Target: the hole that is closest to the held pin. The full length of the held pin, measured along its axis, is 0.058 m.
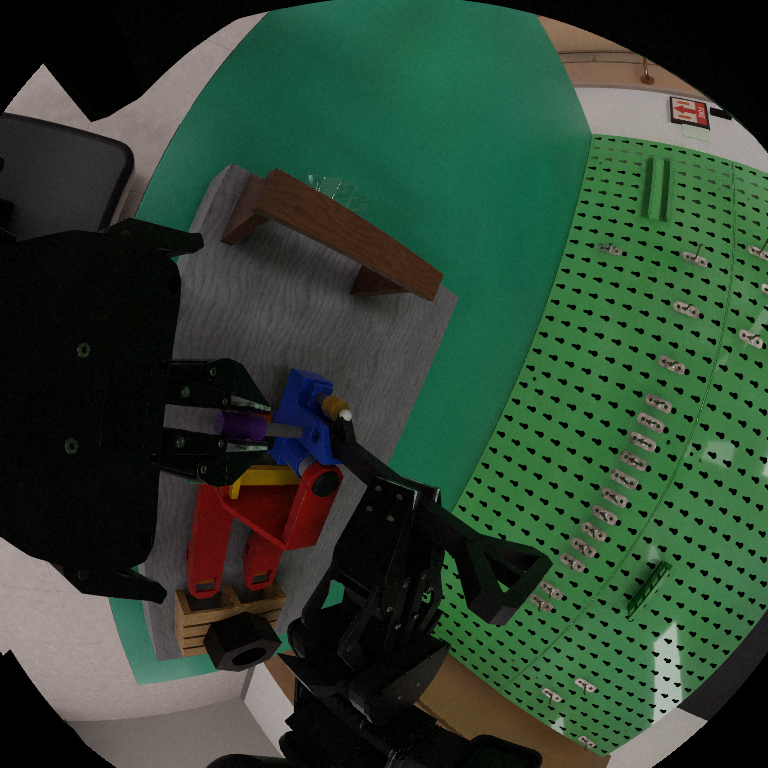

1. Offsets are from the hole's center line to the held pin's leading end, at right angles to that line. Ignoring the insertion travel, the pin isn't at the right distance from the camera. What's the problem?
It's too far from the camera.
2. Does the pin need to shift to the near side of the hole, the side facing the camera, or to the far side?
near
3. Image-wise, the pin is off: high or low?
High
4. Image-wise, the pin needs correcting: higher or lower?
Lower
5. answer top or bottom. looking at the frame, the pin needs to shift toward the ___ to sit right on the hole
bottom
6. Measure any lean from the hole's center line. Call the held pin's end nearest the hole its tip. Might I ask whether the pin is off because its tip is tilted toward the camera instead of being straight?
No
